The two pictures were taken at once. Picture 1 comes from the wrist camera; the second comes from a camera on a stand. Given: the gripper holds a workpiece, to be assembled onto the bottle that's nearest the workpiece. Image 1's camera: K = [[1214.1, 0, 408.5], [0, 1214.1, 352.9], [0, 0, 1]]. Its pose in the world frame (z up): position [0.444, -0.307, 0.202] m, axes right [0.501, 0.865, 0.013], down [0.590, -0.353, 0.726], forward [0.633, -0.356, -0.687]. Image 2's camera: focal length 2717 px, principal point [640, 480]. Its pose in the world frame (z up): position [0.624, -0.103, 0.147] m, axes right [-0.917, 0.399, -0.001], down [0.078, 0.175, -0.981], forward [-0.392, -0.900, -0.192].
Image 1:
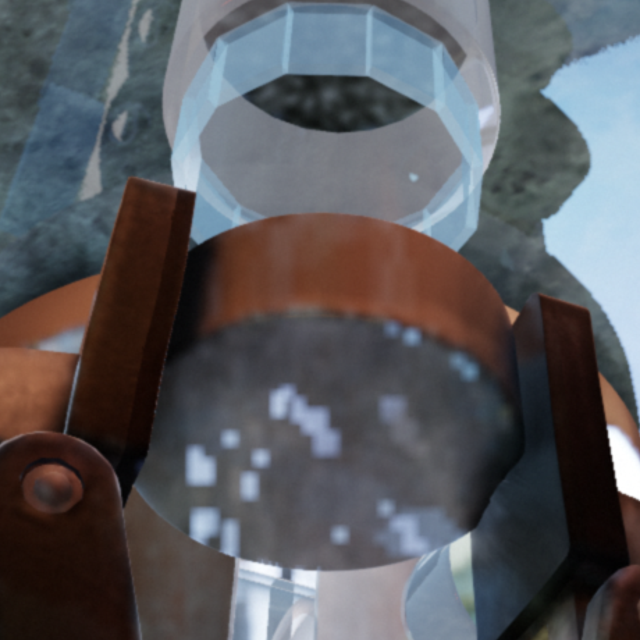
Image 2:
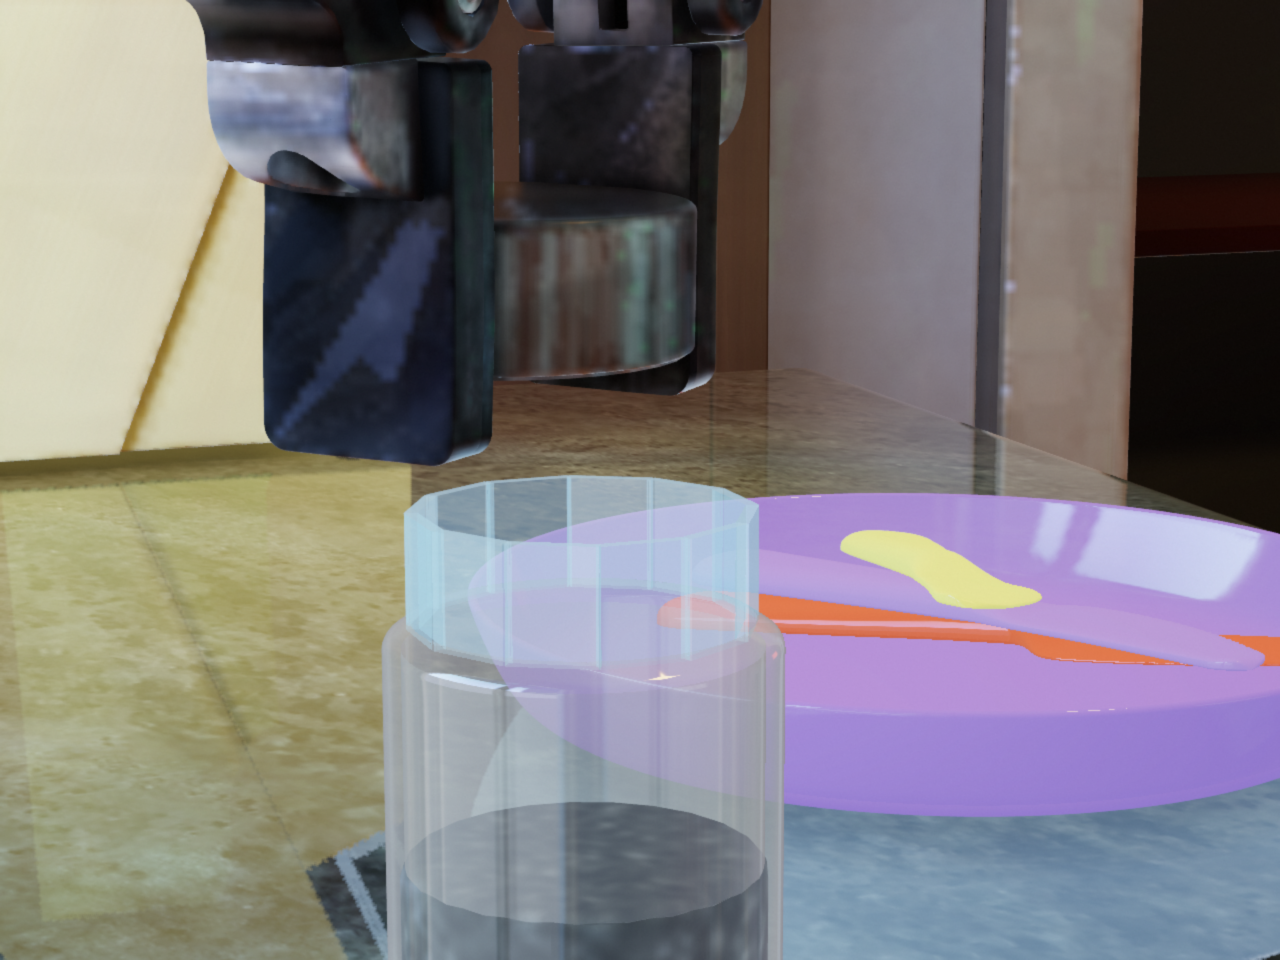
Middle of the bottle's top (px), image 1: [328, 194]
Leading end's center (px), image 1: [327, 355]
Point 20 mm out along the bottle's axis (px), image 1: [322, 314]
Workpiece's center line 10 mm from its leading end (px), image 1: [325, 420]
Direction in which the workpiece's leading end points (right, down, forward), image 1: [-0.02, -0.72, 0.70]
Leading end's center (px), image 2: [487, 348]
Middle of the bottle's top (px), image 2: [582, 508]
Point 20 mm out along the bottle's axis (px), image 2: [581, 318]
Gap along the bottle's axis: 16.7 mm
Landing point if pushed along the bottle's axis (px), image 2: [489, 506]
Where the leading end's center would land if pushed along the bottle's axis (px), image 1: [332, 256]
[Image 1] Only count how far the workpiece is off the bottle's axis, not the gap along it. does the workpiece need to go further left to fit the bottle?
yes
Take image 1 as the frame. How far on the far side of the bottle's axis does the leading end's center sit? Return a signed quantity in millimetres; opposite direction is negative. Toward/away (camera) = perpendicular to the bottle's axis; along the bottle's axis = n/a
9.8
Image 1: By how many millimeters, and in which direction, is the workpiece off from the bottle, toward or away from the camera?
9.8 mm away from the camera
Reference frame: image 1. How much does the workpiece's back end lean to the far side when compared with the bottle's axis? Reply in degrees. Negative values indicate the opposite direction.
-1
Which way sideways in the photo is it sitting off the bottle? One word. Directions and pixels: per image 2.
left
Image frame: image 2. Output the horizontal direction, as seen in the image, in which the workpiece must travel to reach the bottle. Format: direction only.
right
